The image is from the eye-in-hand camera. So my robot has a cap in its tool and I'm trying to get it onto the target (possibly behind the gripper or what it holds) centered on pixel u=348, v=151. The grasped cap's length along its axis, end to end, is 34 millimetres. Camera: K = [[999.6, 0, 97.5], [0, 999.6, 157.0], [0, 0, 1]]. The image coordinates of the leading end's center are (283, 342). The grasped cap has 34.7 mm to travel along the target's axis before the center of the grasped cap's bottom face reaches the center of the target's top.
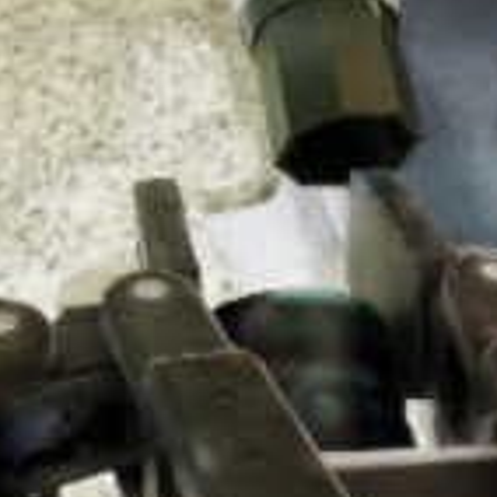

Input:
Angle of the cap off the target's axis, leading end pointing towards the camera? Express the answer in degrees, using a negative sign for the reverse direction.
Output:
-8

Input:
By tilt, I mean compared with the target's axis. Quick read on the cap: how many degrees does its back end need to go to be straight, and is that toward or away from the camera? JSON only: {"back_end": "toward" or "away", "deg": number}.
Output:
{"back_end": "away", "deg": 8}
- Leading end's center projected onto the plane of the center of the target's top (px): (252, 151)

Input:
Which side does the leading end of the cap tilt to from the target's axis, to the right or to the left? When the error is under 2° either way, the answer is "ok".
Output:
ok

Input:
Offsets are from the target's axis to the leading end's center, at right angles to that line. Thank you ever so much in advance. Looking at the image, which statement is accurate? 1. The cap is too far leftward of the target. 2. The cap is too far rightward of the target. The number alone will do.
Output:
1
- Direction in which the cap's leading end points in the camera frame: [-0.04, -0.76, 0.65]
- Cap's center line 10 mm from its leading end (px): (294, 402)
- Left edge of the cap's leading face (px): (184, 358)

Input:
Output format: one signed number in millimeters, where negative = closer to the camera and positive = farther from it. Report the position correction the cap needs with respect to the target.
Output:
6.0

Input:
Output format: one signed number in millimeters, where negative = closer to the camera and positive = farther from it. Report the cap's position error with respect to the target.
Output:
-6.0
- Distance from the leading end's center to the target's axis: 17.0 mm
